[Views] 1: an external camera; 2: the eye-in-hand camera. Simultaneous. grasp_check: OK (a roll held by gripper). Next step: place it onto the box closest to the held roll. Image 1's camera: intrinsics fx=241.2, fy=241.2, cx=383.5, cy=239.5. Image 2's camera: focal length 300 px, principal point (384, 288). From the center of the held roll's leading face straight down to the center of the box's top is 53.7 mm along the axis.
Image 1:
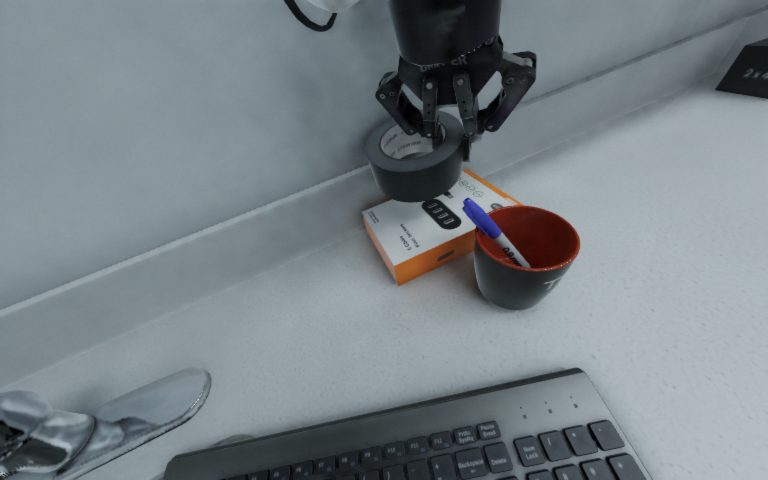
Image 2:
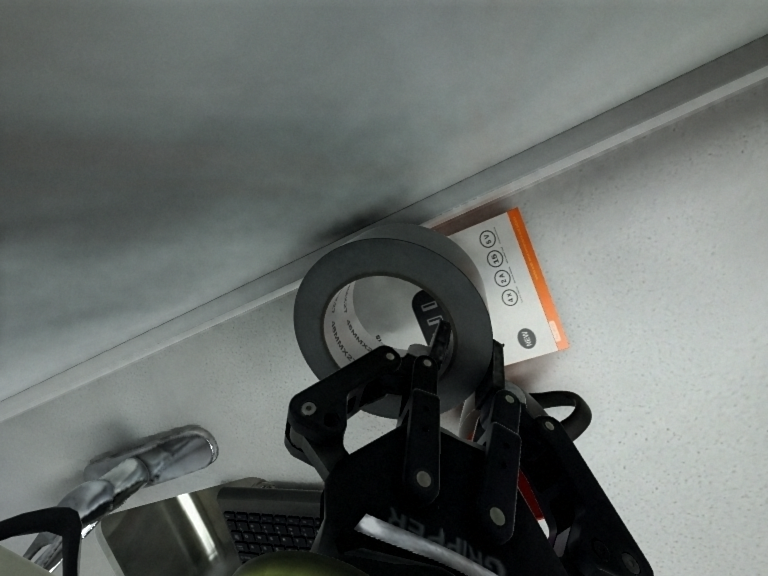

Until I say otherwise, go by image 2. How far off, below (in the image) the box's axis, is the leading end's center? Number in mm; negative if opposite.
-22
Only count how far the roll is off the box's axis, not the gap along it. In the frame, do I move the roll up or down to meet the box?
down
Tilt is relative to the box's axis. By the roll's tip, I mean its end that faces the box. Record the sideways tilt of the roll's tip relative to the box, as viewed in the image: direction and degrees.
Right, 2°
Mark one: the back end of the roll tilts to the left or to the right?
left
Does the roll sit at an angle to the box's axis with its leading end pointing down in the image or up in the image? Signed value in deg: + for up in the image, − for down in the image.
+11
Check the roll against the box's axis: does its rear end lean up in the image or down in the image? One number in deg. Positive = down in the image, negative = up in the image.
+11
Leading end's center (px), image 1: (417, 170)
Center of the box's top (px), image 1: (436, 209)
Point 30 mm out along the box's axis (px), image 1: (435, 191)
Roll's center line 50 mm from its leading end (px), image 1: (412, 137)
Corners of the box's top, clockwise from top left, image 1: (360, 211), (466, 168), (525, 205), (393, 266)
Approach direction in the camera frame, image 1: [0.19, 0.69, 0.70]
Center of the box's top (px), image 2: (433, 316)
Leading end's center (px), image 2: (402, 304)
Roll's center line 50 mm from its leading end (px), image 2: (385, 338)
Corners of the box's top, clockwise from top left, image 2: (315, 289), (518, 206), (570, 348), (364, 405)
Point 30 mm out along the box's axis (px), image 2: (431, 326)
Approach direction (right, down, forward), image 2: [0.21, -0.16, 0.96]
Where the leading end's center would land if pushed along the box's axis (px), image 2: (411, 291)
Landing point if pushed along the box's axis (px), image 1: (420, 202)
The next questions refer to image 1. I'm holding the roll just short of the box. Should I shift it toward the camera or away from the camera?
I should shift it toward the camera.
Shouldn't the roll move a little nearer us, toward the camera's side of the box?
Yes
